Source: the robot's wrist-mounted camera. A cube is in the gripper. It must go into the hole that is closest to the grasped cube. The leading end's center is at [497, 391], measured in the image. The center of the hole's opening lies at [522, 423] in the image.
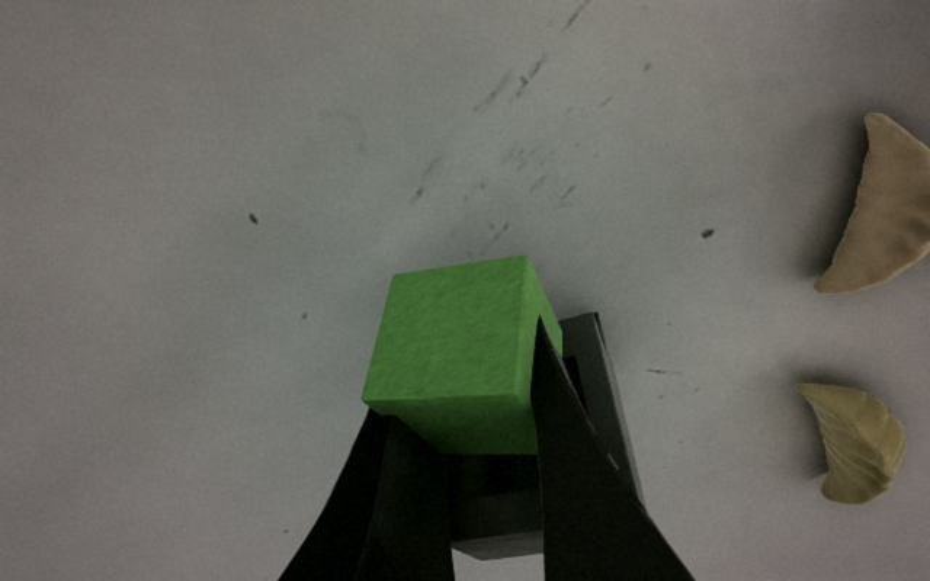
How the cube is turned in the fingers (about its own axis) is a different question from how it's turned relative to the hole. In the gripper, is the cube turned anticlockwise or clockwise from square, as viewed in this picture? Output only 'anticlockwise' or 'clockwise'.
clockwise
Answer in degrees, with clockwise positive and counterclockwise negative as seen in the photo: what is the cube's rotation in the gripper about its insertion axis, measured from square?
+10°
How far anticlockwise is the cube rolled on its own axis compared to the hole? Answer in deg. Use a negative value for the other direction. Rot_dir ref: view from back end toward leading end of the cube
-10
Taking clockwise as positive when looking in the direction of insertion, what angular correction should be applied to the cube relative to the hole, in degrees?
-10°
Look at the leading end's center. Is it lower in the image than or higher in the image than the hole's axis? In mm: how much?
Higher, 5.1 mm
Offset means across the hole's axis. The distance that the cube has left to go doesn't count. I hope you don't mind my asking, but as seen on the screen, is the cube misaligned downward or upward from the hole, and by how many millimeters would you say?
Upward, 5.1 mm
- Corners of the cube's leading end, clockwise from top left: [447, 341], [563, 331], [561, 455], [428, 454]
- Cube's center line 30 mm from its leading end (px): [452, 334]
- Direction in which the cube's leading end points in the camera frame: [0.37, 0.57, 0.74]
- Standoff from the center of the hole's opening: 11.1 mm
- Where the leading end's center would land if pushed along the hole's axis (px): [510, 407]
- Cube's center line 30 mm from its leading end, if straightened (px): [453, 336]
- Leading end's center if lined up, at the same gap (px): [510, 408]
